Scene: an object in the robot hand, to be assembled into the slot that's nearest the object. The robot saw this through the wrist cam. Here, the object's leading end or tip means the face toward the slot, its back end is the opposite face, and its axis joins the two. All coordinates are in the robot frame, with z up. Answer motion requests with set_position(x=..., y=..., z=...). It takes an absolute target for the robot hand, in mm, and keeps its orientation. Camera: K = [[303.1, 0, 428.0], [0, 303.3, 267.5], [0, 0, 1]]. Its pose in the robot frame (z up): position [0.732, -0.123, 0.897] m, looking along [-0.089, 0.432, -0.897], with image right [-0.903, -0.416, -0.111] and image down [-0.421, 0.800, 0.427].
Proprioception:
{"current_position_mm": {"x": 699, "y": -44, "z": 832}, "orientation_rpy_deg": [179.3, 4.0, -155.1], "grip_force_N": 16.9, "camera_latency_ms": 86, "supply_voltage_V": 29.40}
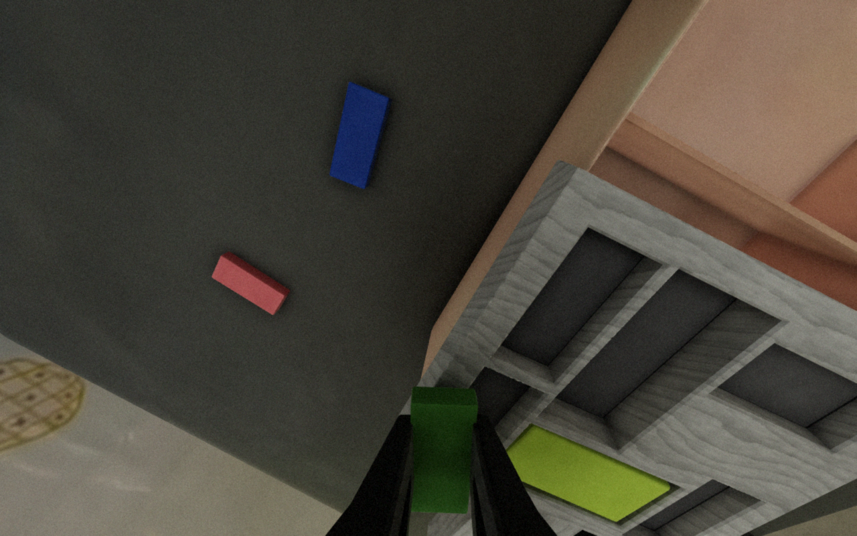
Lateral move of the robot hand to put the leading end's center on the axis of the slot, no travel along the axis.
set_position(x=687, y=-50, z=832)

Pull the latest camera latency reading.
86 ms

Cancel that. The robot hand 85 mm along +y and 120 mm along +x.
set_position(x=819, y=41, z=832)
